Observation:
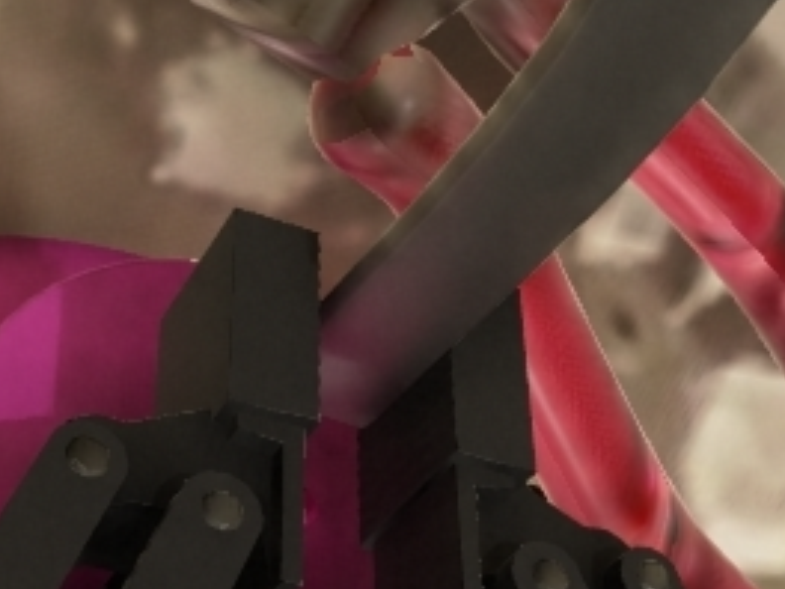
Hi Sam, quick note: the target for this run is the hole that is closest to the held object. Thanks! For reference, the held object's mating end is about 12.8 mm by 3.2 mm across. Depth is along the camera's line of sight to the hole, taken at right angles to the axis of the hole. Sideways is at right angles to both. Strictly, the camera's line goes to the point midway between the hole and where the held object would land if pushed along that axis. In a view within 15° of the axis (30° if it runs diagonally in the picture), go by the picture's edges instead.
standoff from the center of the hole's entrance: 12 mm
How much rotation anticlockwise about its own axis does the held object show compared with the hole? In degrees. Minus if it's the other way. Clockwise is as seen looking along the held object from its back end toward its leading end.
-2
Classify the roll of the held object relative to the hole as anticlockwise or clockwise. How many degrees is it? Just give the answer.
clockwise, 2°
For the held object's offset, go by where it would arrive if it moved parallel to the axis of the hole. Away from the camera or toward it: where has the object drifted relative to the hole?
Away from it
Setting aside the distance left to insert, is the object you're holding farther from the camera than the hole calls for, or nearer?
Farther
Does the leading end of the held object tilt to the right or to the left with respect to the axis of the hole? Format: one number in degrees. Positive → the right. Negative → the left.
0
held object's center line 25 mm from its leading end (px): (426, 258)
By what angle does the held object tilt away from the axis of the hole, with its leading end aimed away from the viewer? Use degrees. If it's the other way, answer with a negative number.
7
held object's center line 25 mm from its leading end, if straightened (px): (444, 237)
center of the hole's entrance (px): (248, 493)
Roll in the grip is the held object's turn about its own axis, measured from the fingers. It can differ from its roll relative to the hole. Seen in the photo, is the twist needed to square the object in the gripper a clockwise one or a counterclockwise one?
It's a counterclockwise twist.
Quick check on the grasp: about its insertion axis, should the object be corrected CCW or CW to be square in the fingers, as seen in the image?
CCW
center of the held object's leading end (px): (313, 401)
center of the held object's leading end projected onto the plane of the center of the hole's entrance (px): (259, 469)
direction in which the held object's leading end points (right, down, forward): [-0.42, 0.50, 0.76]
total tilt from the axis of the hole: 7°
